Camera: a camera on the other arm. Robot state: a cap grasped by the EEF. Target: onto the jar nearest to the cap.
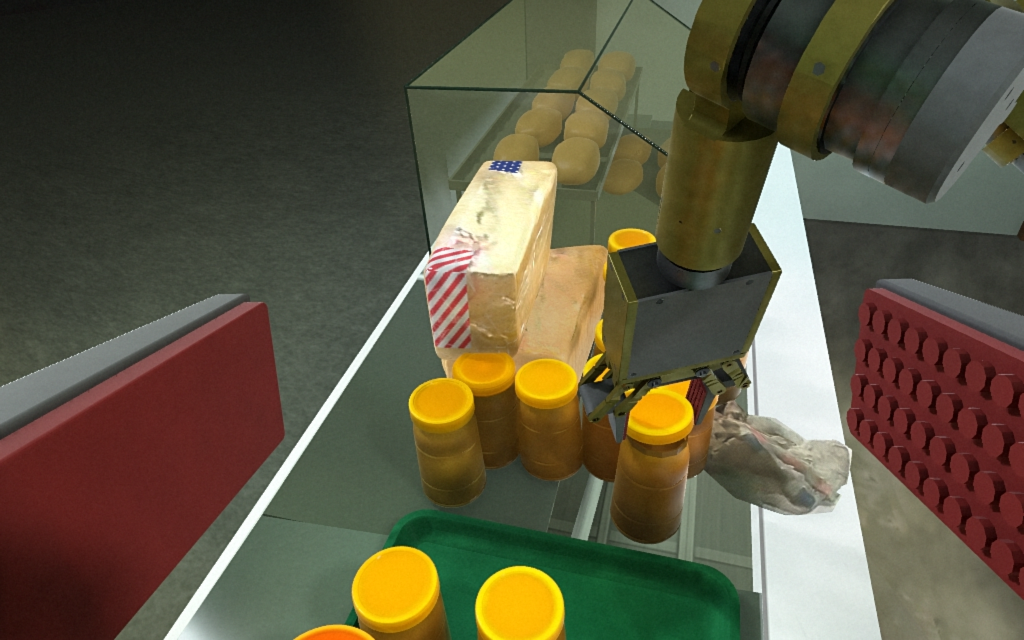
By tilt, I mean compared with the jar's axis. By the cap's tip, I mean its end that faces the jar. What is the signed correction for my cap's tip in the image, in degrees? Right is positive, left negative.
-7°
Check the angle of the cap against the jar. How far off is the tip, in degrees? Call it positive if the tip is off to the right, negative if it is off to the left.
+7°
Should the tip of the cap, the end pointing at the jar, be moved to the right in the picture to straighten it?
No
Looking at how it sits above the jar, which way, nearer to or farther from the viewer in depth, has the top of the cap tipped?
Away from the viewer
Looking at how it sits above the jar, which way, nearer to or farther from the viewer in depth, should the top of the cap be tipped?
Toward the viewer
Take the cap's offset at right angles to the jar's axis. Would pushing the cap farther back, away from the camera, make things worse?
No
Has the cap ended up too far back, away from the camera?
No
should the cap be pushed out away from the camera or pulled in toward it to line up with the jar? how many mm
pushed out away from the camera, 6 mm
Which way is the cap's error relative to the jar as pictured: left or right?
Left
